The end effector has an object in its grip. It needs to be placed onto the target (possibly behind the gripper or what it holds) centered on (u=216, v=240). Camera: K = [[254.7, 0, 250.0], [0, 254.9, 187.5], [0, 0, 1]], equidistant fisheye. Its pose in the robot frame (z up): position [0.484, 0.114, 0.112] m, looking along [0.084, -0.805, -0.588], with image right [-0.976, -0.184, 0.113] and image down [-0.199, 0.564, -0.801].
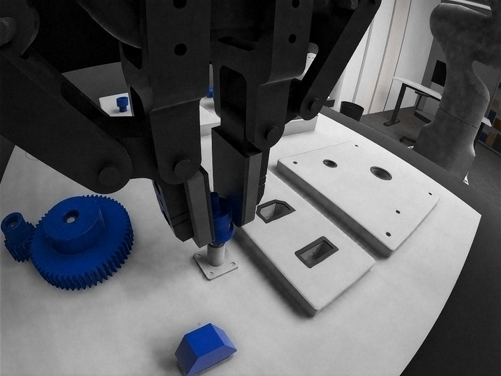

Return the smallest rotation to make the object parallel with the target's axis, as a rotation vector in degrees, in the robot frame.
[6, -5, 0]
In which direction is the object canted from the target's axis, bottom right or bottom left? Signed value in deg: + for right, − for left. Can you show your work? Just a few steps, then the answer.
Bottom at [217, 231]
20 mm back along its center line: [213, 198]
If it were straight, that would be at [219, 195]
The difference has a component of 5.3 px left
At about 2.58 px/mm, that's 5.3 / 2.58 = 2.1 mm
Its back end leans asin(2.1 / 20) = 6° that way, so its bottom points right
So: 6
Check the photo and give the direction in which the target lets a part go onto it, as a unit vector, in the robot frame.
[0.00, 0.00, -1.00]
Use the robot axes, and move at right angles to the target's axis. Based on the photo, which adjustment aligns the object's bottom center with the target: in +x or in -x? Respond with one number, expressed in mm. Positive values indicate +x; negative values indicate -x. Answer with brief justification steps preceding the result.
Move right ≈ -0.6 mm, along [-0.97, -0.25, 0.00]
Move away from the camera ≈ 0.0 mm, along [0.25, -0.97, 0.00]
x: -0.6 × -0.97 + 0.0 × 0.25 = 0.6 mm
So: 0.6
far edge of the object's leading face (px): [218, 219]
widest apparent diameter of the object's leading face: 33 px
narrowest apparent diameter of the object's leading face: 25 px
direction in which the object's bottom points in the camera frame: [-0.02, 0.75, 0.66]
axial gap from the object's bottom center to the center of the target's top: 6.1 mm
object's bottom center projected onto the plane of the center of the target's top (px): [217, 240]
